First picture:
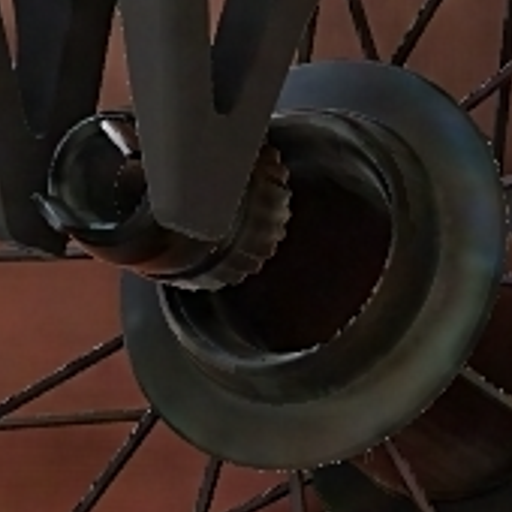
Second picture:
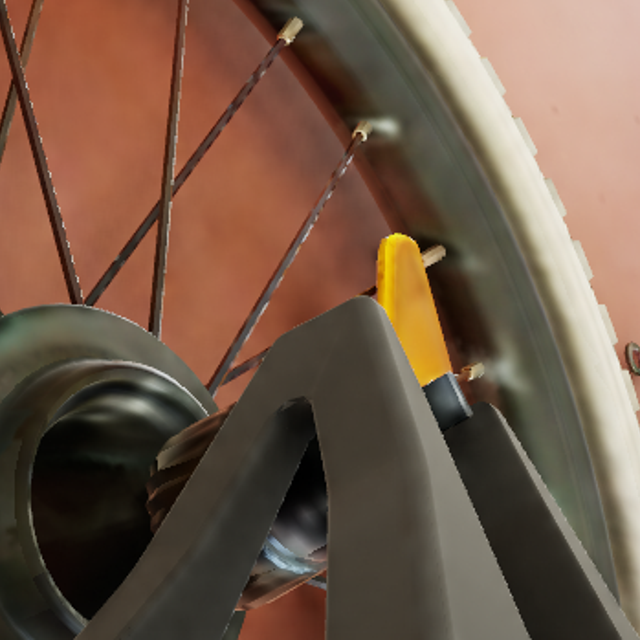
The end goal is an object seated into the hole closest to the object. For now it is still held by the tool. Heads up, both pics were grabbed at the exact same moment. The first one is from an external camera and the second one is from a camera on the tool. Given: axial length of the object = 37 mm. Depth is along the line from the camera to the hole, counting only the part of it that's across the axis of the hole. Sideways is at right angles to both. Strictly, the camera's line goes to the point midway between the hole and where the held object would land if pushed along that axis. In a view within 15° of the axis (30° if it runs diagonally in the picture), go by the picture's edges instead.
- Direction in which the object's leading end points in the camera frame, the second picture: [-0.78, 0.50, 0.38]
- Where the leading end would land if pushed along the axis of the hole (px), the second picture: [162, 537]
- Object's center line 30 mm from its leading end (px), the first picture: [108, 180]
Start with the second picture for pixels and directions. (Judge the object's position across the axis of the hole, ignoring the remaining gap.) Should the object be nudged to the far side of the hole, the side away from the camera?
No
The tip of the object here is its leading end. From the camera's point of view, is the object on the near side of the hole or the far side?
The far side.
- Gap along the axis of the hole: 8.0 mm
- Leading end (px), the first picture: [220, 204]
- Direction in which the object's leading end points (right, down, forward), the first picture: [0.41, 0.09, 0.91]
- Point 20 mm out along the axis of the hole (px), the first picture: [207, 188]
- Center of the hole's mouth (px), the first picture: [278, 238]
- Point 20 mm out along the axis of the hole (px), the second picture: [251, 470]
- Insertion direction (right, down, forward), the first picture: [0.41, 0.33, 0.85]
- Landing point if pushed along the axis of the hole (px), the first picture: [248, 224]
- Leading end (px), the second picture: [205, 526]
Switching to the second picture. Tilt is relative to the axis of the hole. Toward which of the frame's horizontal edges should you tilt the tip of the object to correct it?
Toward the top edge
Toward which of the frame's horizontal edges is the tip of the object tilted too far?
Toward the bottom edge
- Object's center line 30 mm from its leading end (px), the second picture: [390, 423]
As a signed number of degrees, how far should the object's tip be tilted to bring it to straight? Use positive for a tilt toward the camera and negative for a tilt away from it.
-9°
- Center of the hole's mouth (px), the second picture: [142, 503]
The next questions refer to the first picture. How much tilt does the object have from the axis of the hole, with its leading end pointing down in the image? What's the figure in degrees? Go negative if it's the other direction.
-11
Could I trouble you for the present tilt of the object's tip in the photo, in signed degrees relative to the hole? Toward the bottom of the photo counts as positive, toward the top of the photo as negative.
-11°
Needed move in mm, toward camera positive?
5.3 mm
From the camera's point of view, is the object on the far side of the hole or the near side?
The far side
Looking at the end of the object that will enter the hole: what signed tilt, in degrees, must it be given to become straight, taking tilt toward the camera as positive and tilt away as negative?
9°
